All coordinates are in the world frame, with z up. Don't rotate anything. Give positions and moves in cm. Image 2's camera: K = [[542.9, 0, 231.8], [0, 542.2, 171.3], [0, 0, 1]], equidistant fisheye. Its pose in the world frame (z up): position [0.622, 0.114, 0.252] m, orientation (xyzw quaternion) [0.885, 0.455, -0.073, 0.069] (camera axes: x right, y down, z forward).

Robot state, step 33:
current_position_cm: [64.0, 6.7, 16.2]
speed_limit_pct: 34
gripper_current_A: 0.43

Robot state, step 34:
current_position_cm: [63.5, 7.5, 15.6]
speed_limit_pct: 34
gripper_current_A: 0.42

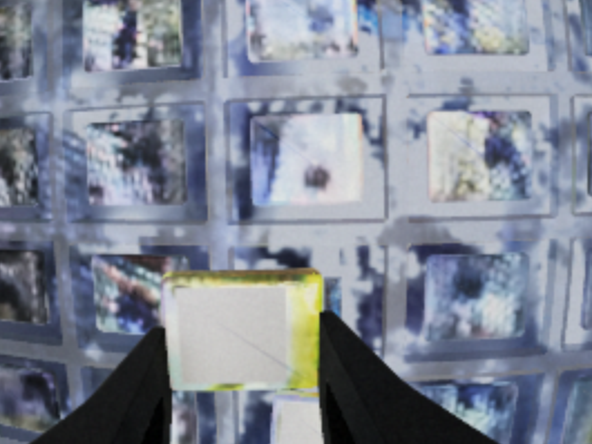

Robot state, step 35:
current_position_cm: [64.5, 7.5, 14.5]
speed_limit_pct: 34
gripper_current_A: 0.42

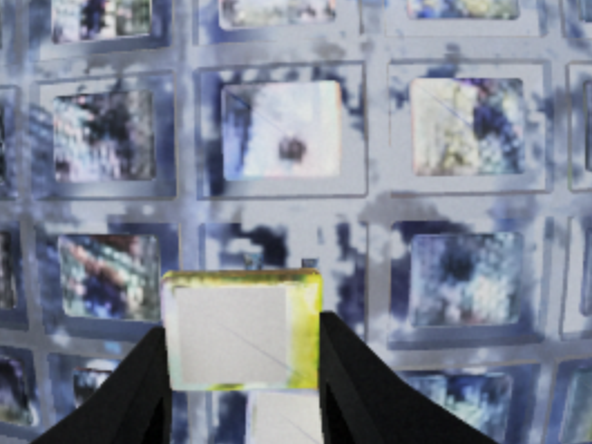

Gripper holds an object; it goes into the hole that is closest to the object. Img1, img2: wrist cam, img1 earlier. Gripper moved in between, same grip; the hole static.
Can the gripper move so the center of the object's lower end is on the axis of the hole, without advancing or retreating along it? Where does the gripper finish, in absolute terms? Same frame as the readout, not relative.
[64.9, 7.8, 14.5]
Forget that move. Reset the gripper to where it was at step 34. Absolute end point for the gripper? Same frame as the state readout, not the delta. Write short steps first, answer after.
Now at [64.5, 7.5, 14.5]
Move by [-1.0, 0.0, 1.1]
x: 64.5 - 1.0 = 63.5
y: 7.5 + 0.0 = 7.5
z: 14.5 + 1.1 = 15.6
Answer: [63.5, 7.5, 15.6]
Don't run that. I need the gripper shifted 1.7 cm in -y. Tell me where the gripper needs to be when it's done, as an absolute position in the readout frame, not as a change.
[64.5, 5.8, 14.5]
